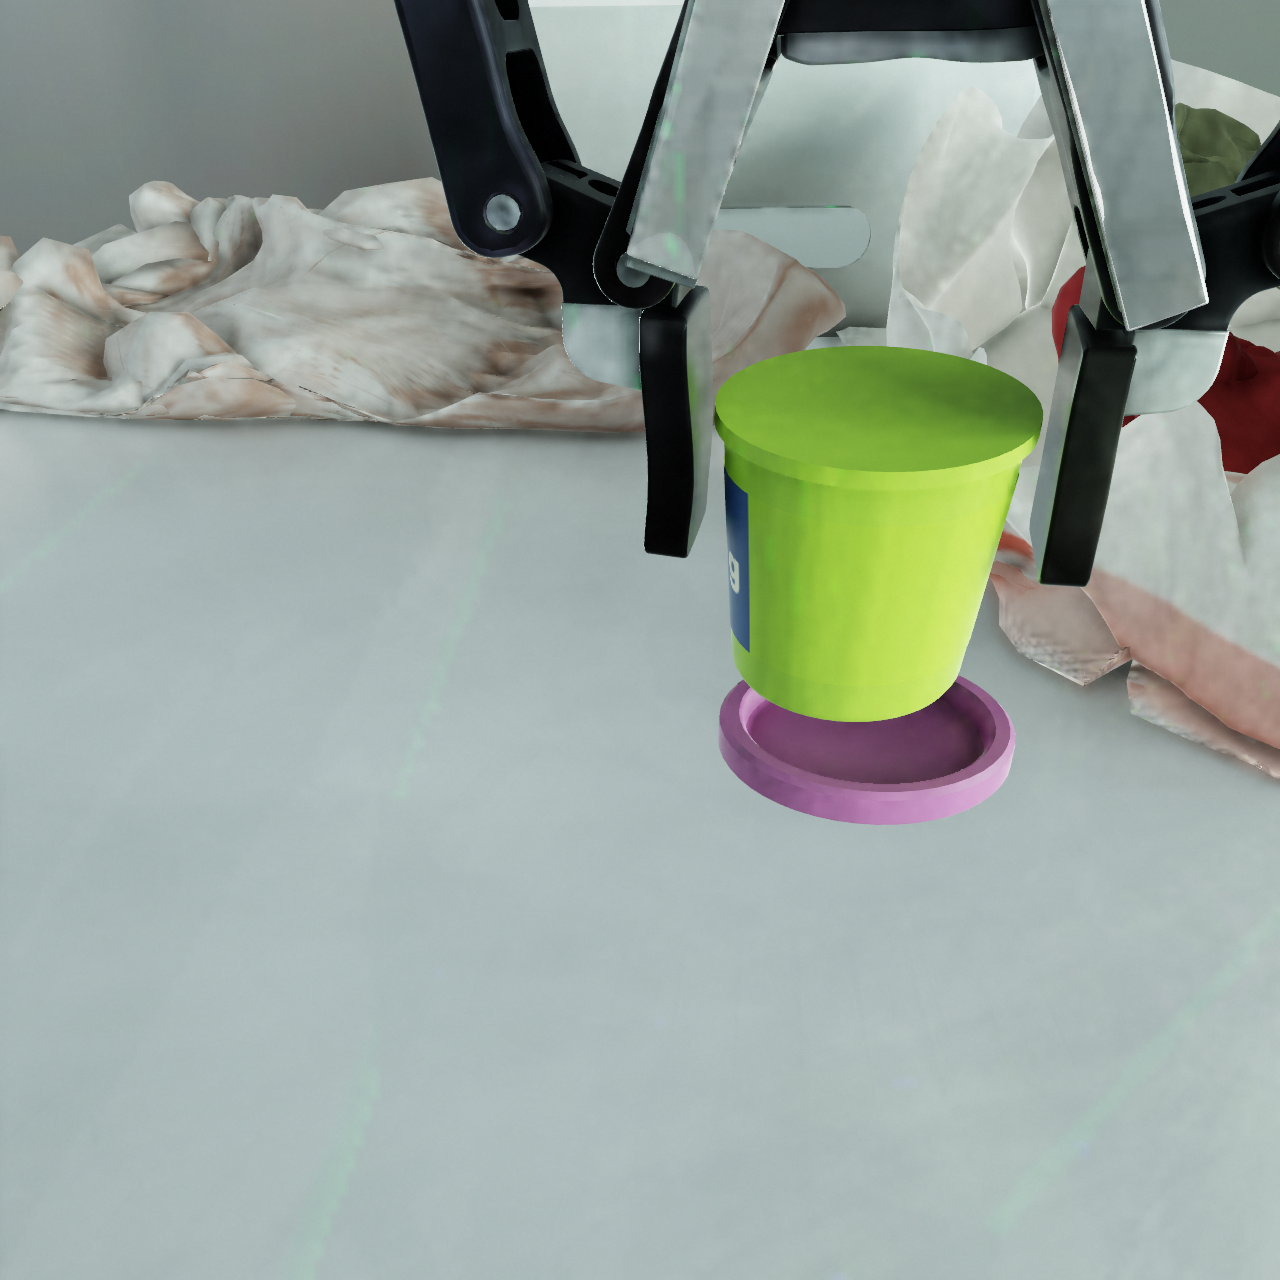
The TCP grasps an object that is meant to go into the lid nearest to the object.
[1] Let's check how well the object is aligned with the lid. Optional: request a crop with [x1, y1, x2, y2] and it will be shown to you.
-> [550, 340, 1150, 940]
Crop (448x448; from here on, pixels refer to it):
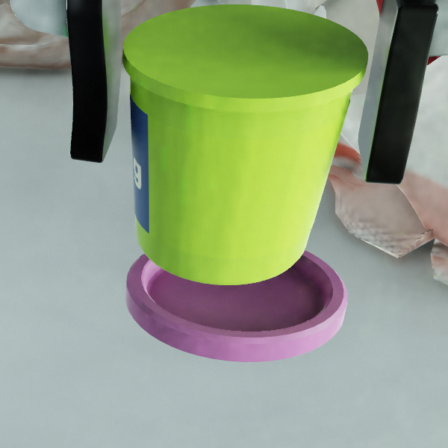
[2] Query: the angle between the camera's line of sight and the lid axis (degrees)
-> 59°
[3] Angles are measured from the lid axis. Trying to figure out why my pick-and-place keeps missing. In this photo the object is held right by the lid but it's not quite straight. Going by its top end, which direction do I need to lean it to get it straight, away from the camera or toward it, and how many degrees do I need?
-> Away from the camera, 6°
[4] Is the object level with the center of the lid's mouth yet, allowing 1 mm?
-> No
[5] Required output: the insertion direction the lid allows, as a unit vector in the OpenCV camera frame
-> [0.01, 0.88, 0.48]
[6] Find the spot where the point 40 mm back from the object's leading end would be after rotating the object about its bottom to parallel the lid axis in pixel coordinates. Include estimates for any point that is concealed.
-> (233, 68)
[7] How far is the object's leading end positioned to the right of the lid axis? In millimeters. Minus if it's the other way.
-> -4.3
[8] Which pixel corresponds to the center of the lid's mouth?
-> (235, 280)
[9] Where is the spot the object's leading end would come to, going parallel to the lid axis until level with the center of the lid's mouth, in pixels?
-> (216, 287)
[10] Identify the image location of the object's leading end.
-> (219, 238)
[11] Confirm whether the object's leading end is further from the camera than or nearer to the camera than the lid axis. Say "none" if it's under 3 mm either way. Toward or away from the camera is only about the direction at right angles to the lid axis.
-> Nearer
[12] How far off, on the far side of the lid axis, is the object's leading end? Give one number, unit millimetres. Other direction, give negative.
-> -3.8
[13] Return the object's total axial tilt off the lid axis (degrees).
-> 6°
